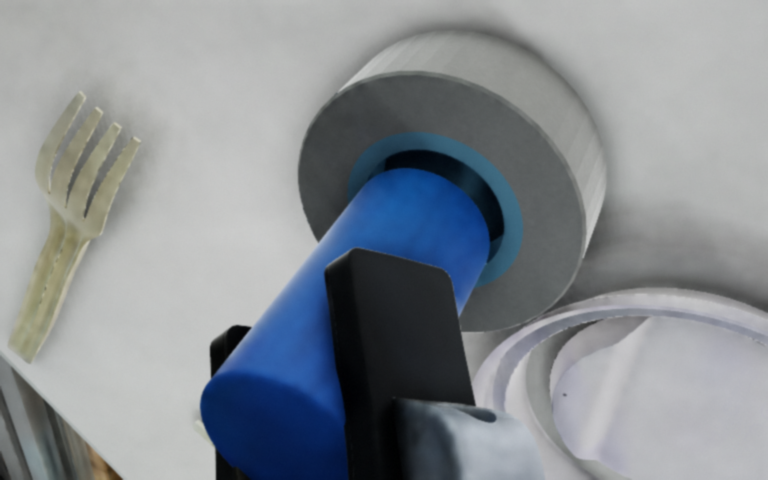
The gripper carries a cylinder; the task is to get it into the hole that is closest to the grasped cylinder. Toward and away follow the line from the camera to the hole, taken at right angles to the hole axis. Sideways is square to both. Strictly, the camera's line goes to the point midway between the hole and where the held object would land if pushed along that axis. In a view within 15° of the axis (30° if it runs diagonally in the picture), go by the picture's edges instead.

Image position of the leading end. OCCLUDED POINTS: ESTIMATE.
[420, 230]

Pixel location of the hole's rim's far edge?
[401, 261]

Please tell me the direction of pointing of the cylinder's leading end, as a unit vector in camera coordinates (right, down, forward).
[0.39, -0.55, 0.73]

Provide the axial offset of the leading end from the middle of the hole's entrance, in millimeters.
2 mm

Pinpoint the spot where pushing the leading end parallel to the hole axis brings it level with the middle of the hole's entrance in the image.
[424, 224]

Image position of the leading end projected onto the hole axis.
[427, 221]

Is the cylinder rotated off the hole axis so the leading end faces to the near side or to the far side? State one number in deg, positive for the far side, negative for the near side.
0

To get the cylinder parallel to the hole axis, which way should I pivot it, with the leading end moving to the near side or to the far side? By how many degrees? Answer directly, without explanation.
0 degrees

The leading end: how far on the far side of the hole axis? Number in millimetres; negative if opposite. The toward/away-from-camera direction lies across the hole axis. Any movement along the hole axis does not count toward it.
3

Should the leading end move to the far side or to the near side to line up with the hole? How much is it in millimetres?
Near side, 3 mm
